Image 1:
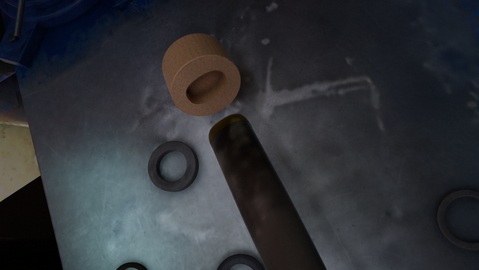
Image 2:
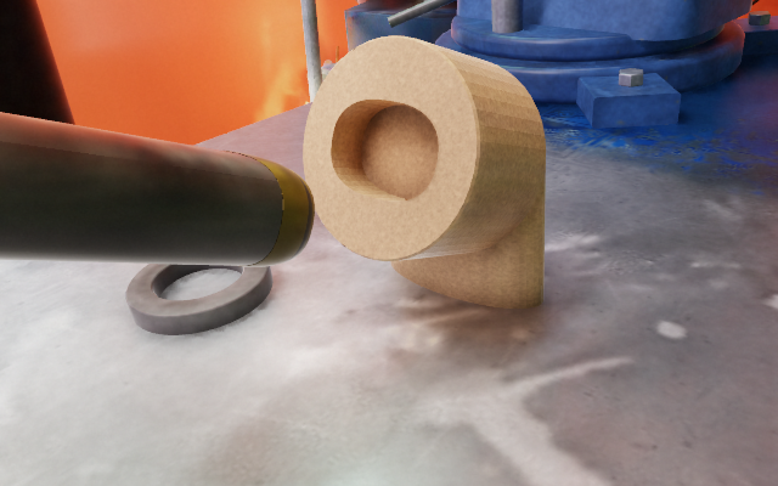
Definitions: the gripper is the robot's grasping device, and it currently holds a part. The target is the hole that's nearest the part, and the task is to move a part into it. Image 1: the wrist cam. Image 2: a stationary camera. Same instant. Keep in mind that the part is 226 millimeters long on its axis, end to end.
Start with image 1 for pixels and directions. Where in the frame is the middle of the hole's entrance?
[207, 87]
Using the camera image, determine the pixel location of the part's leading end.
[227, 127]
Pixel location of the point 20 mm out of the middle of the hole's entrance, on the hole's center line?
[215, 103]
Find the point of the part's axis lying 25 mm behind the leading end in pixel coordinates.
[238, 149]
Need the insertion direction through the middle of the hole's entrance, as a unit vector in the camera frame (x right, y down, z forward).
[-0.34, -0.64, 0.69]
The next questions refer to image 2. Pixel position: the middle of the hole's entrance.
[381, 149]
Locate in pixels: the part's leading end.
[268, 211]
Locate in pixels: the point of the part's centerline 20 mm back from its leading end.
[189, 203]
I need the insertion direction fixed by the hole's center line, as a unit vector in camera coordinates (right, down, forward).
[0.61, -0.05, 0.79]
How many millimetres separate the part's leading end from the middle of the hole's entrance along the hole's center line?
31 mm
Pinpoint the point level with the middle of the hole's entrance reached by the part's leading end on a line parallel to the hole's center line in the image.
[365, 210]
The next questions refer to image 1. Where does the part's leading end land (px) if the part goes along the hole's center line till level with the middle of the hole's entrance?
[214, 101]
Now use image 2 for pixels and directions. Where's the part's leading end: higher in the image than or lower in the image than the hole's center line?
Lower
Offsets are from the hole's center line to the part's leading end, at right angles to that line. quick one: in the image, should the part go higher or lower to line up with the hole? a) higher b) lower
a
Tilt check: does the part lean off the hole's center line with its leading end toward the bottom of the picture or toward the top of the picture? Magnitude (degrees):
5° down
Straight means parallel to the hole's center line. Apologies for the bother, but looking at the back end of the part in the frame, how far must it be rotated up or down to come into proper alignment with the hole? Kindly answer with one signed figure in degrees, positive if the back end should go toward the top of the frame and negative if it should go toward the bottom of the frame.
-5°
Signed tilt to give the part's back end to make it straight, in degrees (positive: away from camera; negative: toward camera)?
+2°
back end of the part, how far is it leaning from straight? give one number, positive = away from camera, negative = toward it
-2°
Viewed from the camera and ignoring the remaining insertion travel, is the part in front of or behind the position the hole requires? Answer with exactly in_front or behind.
behind
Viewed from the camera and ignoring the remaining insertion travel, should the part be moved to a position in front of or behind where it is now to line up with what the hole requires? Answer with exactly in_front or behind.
in_front
